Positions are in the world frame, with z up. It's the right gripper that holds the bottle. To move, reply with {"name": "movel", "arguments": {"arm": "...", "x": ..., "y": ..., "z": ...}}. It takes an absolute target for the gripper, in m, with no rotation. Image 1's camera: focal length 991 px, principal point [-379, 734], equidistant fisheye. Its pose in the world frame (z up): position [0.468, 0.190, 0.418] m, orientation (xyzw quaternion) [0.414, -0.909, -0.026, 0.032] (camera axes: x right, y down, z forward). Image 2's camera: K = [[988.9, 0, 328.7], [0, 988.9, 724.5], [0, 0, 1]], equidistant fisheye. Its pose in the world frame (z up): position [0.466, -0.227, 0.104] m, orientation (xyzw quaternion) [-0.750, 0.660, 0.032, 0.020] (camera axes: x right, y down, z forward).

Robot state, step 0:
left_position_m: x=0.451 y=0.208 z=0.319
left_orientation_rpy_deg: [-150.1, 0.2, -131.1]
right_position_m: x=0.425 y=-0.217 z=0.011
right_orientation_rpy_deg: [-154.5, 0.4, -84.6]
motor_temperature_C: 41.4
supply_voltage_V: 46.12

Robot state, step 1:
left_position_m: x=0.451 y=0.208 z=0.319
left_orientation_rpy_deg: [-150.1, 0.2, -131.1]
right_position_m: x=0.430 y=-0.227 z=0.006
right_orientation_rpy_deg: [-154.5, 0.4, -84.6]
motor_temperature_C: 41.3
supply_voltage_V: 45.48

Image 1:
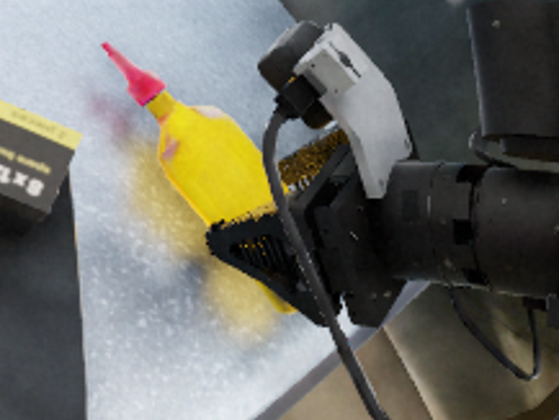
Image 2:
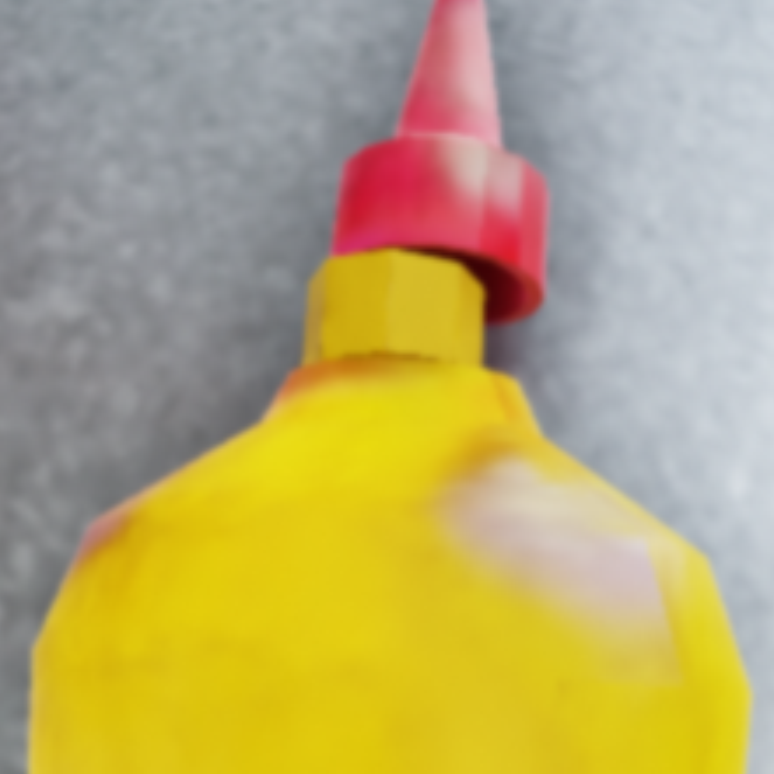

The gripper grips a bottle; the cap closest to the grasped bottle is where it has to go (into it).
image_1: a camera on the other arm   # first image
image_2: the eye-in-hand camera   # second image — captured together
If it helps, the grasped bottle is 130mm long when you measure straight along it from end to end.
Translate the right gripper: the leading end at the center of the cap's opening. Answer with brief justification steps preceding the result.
Now at x=0.430 y=-0.227 z=0.006
Move by x=0.001 y=-0.003 z=-0.003
x: 0.430 + 0.001 = 0.431
y: -0.227 - 0.003 = -0.230
z: 0.006 - 0.003 = 0.003
Final answer: {"name": "movel", "arguments": {"arm": "right", "x": 0.431, "y": -0.230, "z": 0.003}}

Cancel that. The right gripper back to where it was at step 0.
{"name": "movel", "arguments": {"arm": "right", "x": 0.425, "y": -0.217, "z": 0.011}}
